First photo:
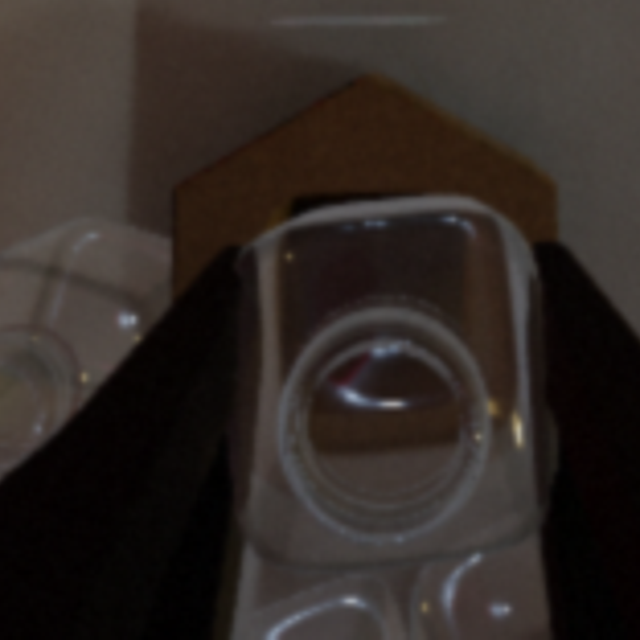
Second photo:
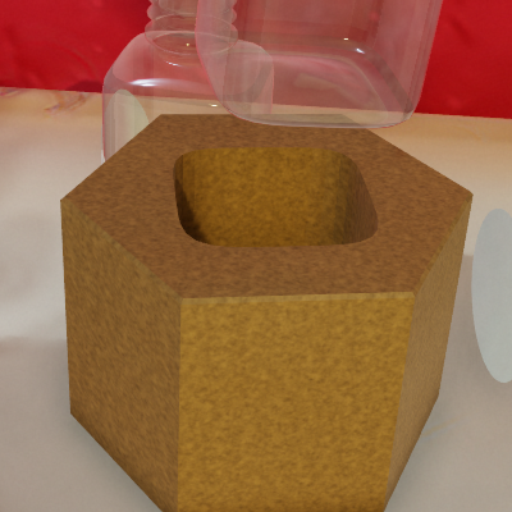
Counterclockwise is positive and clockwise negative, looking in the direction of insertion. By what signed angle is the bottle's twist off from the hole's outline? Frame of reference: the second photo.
+5°
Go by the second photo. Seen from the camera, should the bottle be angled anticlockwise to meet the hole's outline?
No
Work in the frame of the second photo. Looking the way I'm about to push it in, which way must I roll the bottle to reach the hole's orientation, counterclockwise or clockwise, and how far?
Clockwise, 5°.
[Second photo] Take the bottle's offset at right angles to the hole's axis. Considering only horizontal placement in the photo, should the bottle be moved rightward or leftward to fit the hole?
It should be moved leftward.
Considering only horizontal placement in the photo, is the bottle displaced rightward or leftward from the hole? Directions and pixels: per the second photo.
It's displaced rightward.
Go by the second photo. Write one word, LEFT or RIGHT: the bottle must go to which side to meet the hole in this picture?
LEFT
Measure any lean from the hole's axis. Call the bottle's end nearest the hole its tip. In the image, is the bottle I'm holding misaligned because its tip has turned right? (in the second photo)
No
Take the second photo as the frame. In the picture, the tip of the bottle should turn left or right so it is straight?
right
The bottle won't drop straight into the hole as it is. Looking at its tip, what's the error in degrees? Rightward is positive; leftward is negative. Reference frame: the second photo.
-5°
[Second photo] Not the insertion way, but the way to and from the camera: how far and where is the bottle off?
5 mm too close to the camera
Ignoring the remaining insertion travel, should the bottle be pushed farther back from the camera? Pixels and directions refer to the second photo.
Yes.
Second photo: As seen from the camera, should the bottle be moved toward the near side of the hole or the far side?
far
